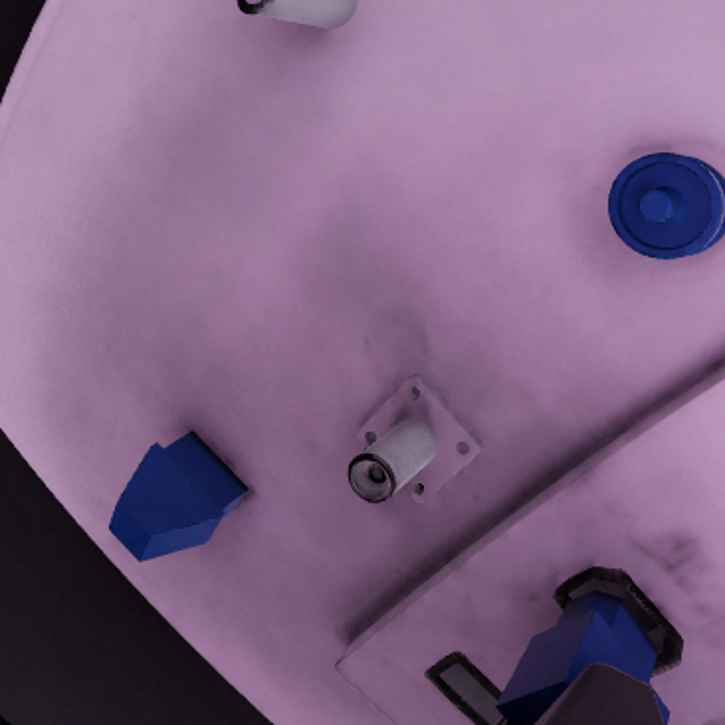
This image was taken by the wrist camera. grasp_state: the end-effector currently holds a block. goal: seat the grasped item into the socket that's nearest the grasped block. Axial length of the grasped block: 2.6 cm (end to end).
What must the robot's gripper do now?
It's lined up and straight, so slide it straight in.
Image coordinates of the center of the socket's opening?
(621, 621)
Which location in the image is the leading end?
(618, 633)
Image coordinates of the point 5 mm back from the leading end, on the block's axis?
(611, 652)
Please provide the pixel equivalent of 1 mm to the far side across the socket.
4.8
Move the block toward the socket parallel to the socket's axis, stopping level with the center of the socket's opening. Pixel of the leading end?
(622, 623)
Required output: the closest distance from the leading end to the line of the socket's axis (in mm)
0.3 mm
